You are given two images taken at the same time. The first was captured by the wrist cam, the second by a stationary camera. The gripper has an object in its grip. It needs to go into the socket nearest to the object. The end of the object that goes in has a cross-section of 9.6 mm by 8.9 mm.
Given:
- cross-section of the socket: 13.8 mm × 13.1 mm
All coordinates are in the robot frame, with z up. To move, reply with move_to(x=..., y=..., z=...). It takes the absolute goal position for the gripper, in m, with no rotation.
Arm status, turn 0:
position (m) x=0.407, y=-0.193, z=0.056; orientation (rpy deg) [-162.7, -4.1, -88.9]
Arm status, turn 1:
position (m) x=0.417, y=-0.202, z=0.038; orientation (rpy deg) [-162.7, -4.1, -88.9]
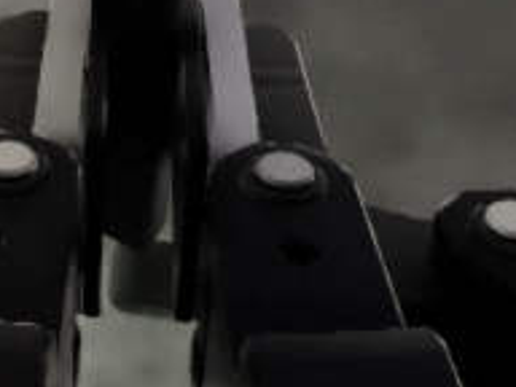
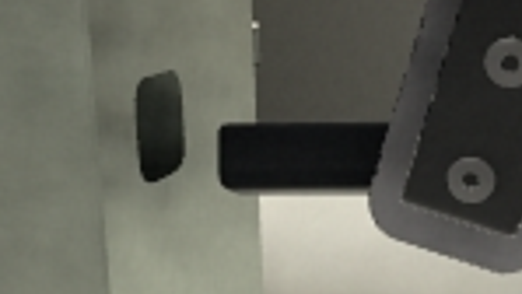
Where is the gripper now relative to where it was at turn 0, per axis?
x=0.010, y=-0.009, z=-0.018
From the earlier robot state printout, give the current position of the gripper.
x=0.417, y=-0.202, z=0.038
